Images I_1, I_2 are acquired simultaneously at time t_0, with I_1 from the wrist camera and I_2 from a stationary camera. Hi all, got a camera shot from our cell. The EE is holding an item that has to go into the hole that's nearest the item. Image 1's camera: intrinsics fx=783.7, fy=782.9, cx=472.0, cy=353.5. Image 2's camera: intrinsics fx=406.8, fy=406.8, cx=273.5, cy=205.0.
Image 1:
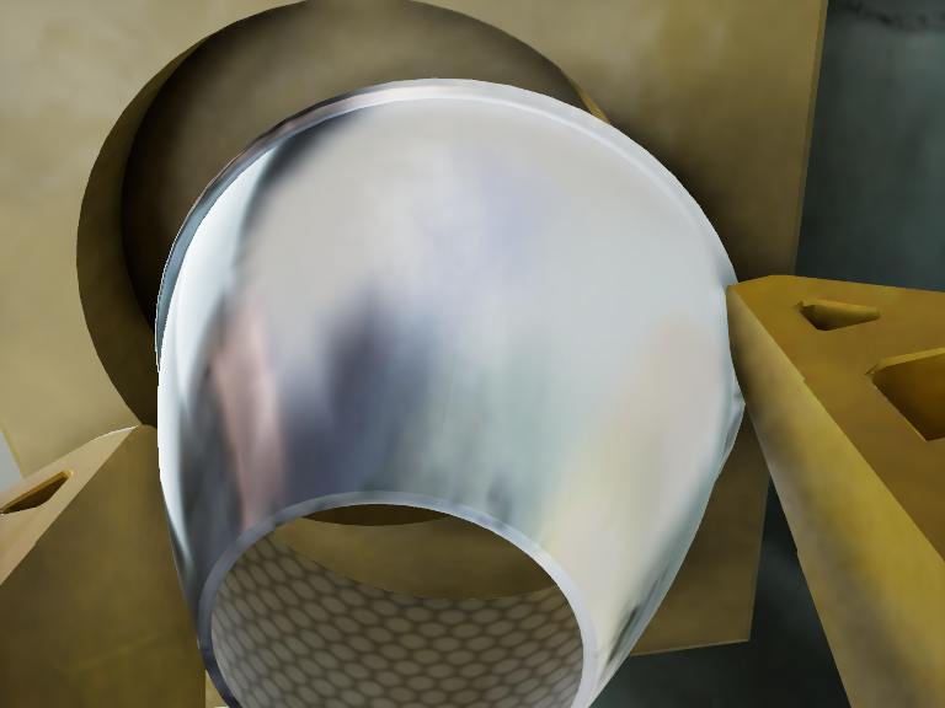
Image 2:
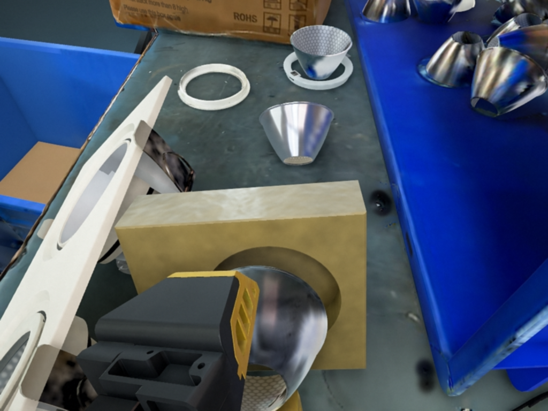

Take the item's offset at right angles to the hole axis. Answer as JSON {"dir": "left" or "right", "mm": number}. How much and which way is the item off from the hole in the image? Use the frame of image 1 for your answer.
{"dir": "right", "mm": 9}
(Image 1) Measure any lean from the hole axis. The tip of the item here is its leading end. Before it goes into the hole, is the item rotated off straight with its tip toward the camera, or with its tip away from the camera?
It's rotated with its tip away from the camera.
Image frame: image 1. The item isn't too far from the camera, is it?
Yes, it is.
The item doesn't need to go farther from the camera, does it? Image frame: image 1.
No, it doesn't.
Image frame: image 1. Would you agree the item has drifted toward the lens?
No
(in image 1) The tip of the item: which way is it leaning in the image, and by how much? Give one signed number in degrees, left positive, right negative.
-8.4°
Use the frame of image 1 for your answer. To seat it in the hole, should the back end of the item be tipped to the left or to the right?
right
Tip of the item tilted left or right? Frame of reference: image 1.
Right
